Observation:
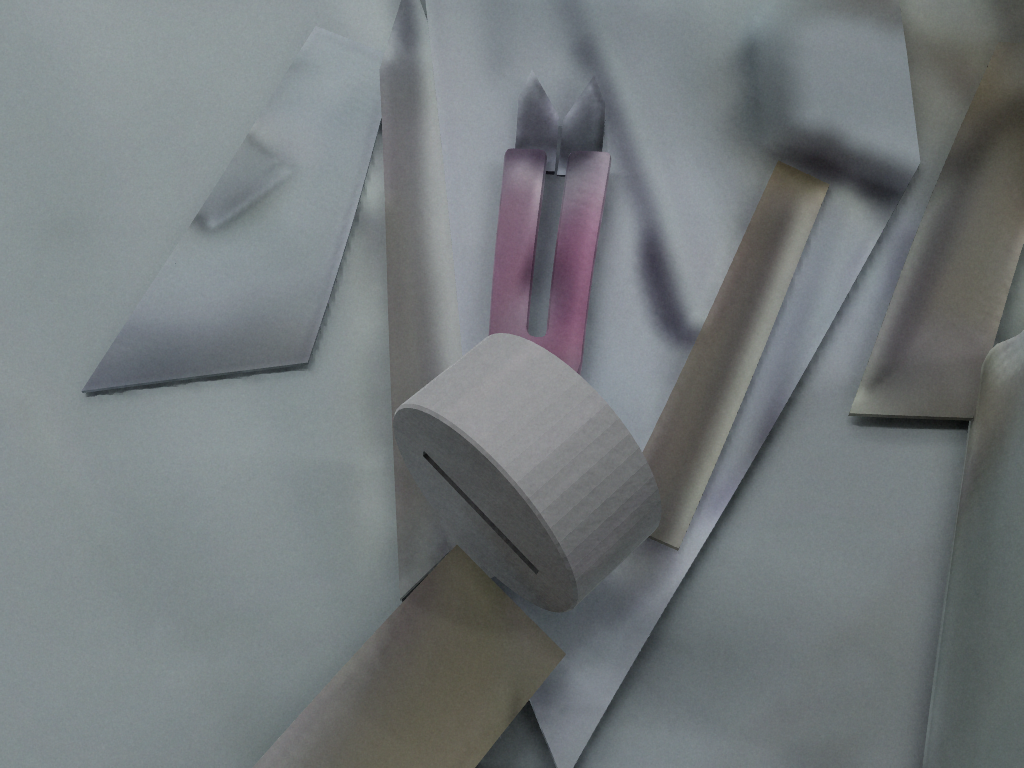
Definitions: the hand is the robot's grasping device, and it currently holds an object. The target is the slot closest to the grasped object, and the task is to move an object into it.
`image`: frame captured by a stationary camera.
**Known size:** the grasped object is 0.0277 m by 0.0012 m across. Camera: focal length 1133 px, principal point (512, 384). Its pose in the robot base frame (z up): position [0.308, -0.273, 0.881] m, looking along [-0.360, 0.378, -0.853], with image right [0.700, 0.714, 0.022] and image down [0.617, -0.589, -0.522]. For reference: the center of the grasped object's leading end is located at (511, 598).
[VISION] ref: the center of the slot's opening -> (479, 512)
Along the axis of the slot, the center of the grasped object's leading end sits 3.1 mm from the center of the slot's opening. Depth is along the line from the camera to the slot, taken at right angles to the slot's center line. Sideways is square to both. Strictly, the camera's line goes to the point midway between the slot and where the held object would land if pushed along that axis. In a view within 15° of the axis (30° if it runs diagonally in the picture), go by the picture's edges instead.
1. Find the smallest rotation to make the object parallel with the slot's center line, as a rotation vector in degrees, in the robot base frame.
[12, 0, -10]
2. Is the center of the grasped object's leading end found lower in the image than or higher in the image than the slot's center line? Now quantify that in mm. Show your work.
Leading end at (511, 598), slot at (479, 512)
Gap along the axis ≈ 3.1 mm
Pushed straight in, it lands at (523, 586)
Its miss has a component of 85.2 px down in the image
Scale that way ≈ 5.69 px/mm
Offset = 85.2 / 5.69 = 15.0 mm
=> lower, 15.0 mm
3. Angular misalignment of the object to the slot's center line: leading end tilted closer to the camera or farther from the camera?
farther
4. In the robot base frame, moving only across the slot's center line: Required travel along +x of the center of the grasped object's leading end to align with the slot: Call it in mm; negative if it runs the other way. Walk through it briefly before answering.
Move down in the image ≈ -15.0 mm, along [0.96, 0.00, -0.28]
Move farther from the camera ≈ -10.0 mm, along [-0.28, 0.00, -0.96]
x: -15.0 × 0.96 + -10.0 × -0.28 = -11.6 mm
=> -11.6
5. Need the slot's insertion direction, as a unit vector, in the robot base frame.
[0.00, 1.00, 0.00]
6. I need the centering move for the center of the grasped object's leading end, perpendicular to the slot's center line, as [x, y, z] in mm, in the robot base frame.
[-11.5, 0.0, 13.8]
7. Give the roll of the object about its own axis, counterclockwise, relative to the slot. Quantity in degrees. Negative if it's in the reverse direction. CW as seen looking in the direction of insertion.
-8
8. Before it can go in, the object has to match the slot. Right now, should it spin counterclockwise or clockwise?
counterclockwise
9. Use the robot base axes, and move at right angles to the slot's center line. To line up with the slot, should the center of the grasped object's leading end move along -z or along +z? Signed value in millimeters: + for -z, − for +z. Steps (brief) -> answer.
Move down in the image ≈ -15.0 mm, along [0.96, 0.00, -0.28]
Move farther from the camera ≈ -10.0 mm, along [-0.28, 0.00, -0.96]
z: -15.0 × -0.28 + -10.0 × -0.96 = 13.8 mm
=> -13.8
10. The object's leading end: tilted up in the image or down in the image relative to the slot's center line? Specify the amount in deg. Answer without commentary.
up, 6°
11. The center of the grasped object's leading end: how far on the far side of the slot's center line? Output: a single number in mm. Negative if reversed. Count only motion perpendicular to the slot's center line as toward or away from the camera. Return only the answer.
+10.0
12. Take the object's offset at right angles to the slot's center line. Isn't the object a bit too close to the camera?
No
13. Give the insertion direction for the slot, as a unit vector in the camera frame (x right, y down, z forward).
[0.71, -0.59, 0.38]
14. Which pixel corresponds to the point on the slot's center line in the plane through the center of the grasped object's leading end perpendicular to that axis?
(466, 523)
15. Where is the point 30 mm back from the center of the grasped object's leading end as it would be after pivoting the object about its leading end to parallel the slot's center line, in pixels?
(384, 715)
